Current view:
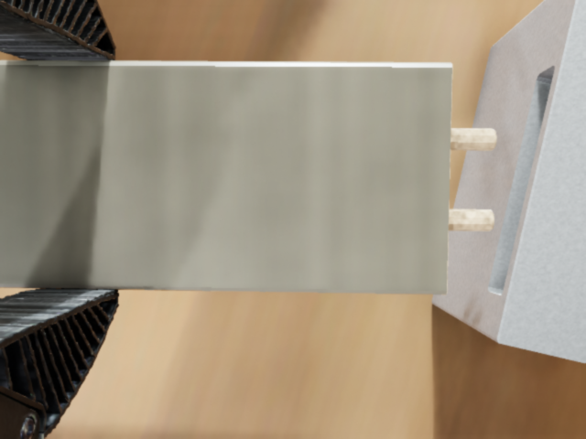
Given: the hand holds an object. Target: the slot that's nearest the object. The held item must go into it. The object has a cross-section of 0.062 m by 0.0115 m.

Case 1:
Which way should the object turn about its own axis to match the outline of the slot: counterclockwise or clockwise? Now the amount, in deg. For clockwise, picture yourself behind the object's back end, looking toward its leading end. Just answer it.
counterclockwise, 4 degrees
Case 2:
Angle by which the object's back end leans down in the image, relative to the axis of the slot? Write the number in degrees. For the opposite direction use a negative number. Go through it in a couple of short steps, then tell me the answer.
Leading end at [493, 180]
50 mm back along its center line: [309, 178]
If it were straight, that would be at [314, 138]
The difference has a component of 39.7 px down in the image
At about 3.67 px/mm, that's 39.7 / 3.67 = 10.8 mm
Its back end leans asin(10.8 / 50) = 12° that way, so its leading end points up in the image
Answer: 12
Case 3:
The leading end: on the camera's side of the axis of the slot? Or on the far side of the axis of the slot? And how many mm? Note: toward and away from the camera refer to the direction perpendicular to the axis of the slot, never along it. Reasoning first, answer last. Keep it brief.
Leading end at [493, 180], slot at [520, 181]
Gap along the axis ≈ 9.1 mm
Pushed straight in, it lands at [526, 187]
Its miss has a component of 7.3 px towards the camera
Scale that way ≈ 1.11 px/mm
Offset = 7.3 / 1.11 = 6.6 mm
Answer: camera's side, 6.6 mm
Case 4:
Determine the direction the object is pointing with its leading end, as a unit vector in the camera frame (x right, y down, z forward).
[1.00, 0.01, -0.03]
